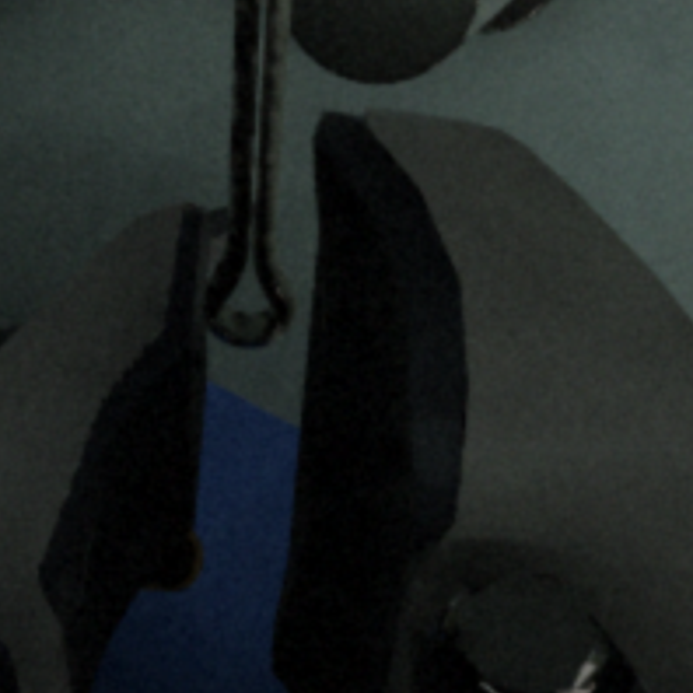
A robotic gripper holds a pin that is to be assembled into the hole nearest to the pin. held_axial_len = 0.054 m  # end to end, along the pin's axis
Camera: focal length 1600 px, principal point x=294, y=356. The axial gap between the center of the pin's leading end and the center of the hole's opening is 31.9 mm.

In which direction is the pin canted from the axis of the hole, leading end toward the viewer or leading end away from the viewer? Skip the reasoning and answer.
toward
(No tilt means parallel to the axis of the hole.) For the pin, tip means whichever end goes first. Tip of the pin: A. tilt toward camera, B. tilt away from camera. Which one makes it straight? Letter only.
B
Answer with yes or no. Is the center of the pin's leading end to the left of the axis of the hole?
no
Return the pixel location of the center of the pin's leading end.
x=246, y=343
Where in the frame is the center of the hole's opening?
x=140, y=555
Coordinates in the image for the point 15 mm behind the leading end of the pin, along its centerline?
x=254, y=187
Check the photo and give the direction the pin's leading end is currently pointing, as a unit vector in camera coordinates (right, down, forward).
[-0.06, 0.79, 0.60]
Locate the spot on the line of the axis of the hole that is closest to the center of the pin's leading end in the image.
x=133, y=340
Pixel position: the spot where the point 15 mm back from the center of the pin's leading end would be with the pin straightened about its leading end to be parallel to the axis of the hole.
x=253, y=213
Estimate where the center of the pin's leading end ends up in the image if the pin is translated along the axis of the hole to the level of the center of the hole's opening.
x=235, y=556
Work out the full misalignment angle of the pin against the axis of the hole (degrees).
12
